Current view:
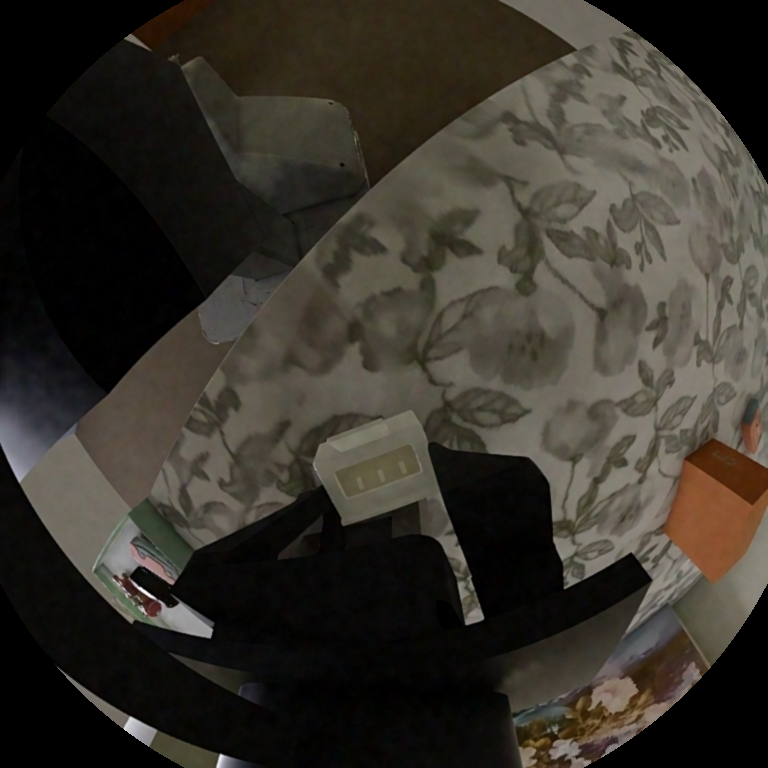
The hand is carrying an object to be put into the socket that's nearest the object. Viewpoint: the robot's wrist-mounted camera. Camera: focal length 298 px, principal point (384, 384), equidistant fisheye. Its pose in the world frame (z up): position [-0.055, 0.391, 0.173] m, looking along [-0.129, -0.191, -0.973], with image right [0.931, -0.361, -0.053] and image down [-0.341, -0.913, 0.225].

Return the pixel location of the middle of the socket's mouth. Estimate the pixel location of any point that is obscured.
(340, 545)

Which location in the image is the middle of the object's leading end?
(390, 496)

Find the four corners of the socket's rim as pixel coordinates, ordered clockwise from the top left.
(302, 535), (392, 515), (391, 555), (287, 571)

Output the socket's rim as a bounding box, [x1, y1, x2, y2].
[287, 515, 392, 571]

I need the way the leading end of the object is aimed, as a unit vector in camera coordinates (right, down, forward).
[0.35, 0.92, 0.19]

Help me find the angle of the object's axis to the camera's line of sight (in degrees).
59°

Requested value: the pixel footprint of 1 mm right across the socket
2.0

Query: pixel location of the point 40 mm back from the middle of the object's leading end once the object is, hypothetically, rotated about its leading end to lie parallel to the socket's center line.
(357, 422)

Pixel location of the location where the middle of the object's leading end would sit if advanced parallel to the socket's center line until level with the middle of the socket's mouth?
(399, 515)

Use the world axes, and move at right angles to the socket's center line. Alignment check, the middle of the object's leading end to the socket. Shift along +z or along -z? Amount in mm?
+z, 12.4 mm

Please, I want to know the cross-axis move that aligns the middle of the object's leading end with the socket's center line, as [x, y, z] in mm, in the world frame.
[-30.0, 0.0, 12.4]

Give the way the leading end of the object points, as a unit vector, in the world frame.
[-0.01, -1.00, 0.00]

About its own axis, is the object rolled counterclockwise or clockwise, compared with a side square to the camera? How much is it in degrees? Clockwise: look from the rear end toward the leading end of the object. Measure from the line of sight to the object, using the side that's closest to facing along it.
clockwise, 7°

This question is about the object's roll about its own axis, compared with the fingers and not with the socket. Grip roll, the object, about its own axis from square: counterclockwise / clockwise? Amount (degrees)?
counterclockwise, 8°

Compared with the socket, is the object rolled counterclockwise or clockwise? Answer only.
counterclockwise

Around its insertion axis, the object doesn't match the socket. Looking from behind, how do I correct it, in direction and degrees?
Clockwise by 8°

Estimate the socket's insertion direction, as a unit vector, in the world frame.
[0.00, -1.00, 0.00]

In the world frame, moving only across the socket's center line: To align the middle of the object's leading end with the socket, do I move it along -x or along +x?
-x
